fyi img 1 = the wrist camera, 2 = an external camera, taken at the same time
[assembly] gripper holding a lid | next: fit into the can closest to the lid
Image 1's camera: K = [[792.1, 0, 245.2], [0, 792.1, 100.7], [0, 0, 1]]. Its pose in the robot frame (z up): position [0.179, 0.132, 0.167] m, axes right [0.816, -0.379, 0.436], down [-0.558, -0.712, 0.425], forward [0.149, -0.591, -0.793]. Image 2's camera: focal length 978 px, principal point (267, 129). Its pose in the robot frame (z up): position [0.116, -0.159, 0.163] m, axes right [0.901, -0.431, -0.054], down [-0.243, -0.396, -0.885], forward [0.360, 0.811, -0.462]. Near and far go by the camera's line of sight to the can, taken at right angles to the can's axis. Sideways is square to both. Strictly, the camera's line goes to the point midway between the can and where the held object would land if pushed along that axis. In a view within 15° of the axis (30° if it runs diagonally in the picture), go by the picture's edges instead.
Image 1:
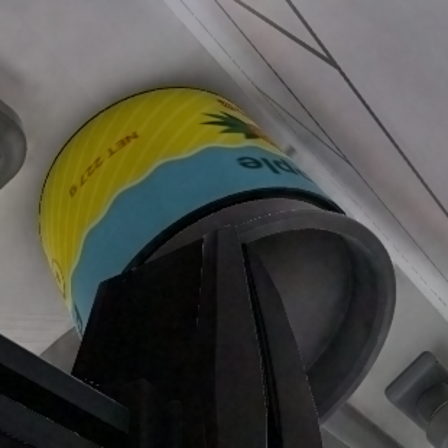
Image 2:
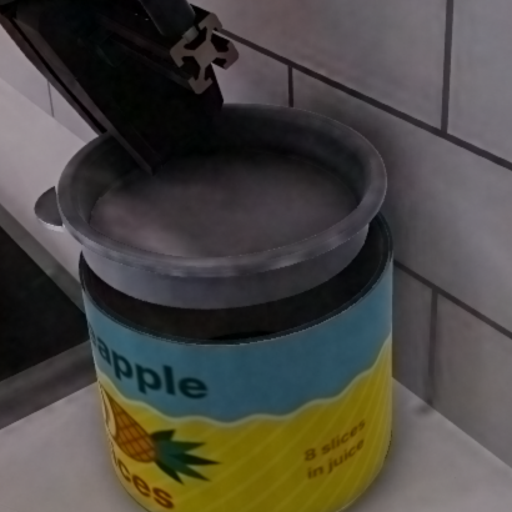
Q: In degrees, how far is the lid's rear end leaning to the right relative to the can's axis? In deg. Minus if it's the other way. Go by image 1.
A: 1.4
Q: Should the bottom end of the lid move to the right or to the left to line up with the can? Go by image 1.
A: Right
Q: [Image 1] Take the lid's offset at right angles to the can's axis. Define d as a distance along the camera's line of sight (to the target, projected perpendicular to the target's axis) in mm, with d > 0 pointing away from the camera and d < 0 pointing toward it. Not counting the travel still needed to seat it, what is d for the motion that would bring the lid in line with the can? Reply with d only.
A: 3.3
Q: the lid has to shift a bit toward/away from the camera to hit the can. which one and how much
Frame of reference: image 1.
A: away, 3.3 mm
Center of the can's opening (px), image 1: (237, 314)
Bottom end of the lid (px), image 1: (235, 319)
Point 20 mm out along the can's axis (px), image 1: (280, 379)
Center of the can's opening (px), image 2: (235, 244)
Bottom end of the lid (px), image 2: (225, 222)
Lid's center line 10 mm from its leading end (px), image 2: (222, 180)
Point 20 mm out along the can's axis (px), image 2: (228, 160)
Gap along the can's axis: 0.0038 m
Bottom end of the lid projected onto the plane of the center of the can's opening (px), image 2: (226, 238)
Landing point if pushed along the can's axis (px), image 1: (228, 308)
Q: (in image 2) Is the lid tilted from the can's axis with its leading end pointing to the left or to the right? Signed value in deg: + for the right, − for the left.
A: -1.4
